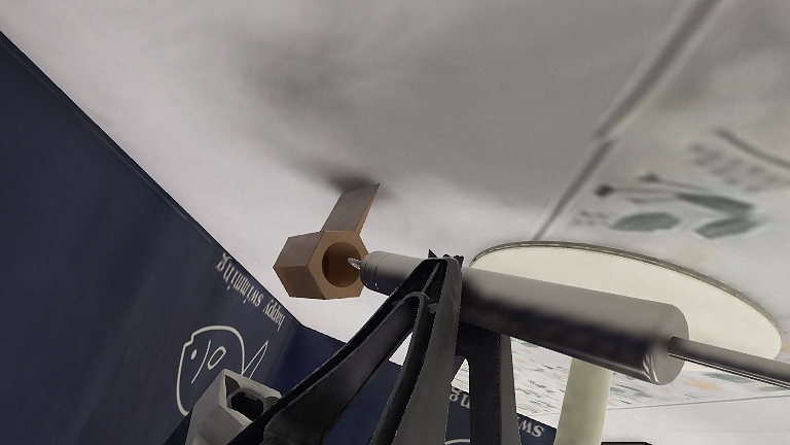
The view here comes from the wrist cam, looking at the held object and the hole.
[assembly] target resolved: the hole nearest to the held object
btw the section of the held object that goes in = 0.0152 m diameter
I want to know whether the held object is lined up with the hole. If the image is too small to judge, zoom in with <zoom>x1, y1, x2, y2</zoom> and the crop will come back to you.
<zoom>290, 200, 420, 330</zoom>
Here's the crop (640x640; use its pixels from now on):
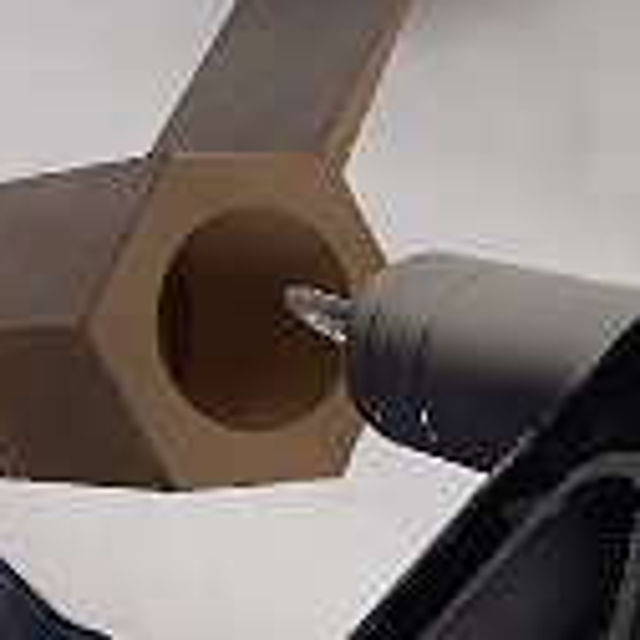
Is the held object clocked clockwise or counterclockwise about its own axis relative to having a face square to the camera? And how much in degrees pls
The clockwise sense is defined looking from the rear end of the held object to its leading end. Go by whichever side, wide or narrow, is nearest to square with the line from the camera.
15° clockwise
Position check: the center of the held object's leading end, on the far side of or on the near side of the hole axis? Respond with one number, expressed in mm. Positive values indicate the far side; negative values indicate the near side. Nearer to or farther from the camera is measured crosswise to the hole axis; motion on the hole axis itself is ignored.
-0.1
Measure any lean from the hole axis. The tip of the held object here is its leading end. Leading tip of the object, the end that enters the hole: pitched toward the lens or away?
Away
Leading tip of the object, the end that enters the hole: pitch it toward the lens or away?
Toward the lens
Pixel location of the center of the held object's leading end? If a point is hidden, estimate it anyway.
(319, 321)
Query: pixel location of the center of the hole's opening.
(258, 318)
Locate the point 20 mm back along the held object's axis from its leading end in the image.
(445, 352)
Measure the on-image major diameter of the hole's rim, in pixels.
228
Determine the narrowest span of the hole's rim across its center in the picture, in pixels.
197
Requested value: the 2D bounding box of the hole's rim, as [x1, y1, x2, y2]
[156, 205, 354, 433]
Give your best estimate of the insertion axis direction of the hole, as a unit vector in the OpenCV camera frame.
[-0.60, 0.10, 0.80]
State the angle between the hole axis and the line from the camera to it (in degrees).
30
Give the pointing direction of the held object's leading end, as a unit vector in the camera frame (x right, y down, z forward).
[-0.55, -0.04, 0.83]
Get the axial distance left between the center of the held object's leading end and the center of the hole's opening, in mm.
10.1
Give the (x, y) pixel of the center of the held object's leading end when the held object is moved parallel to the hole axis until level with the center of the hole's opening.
(258, 323)
